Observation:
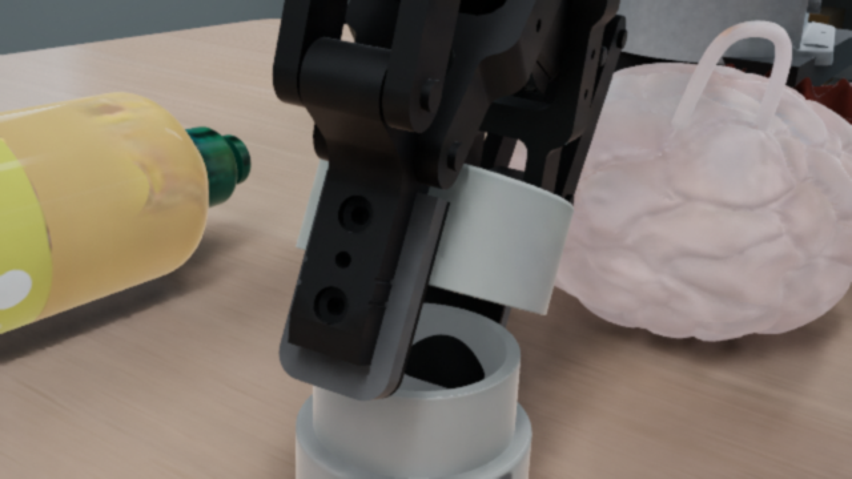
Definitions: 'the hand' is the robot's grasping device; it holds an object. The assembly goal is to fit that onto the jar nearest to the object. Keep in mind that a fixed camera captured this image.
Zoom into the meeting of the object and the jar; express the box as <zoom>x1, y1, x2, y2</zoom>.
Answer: <zoom>280, 69, 690, 479</zoom>
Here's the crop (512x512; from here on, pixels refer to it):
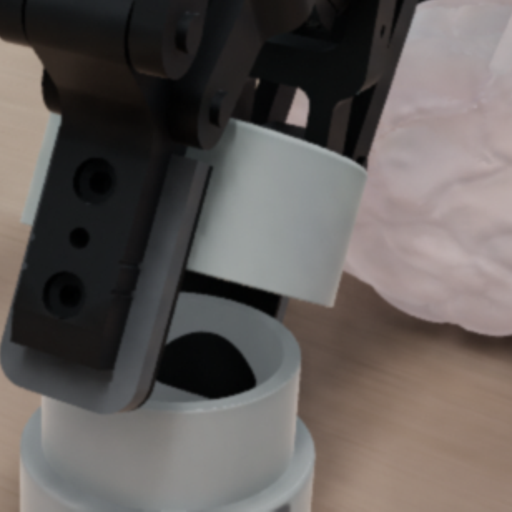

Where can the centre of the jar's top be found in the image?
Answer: [171, 344]

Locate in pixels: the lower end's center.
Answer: [176, 265]

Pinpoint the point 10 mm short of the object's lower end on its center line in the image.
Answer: [191, 207]

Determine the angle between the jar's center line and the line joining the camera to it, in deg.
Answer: 63

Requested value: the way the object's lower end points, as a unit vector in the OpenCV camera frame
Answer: [-0.26, 0.96, -0.03]

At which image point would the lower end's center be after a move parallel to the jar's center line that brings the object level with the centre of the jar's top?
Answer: [173, 344]

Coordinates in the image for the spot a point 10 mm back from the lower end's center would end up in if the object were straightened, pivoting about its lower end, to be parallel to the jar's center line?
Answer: [178, 208]

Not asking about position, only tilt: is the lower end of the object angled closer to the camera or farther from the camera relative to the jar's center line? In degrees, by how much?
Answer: 23° closer

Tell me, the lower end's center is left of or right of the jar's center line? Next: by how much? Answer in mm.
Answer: 0.3 mm right

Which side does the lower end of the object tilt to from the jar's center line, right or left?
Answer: left

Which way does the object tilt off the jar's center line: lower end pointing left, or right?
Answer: left

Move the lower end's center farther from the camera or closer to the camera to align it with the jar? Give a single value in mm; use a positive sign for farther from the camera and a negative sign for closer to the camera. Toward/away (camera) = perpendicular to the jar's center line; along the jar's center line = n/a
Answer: -0.2

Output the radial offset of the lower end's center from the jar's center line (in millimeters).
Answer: 0.3
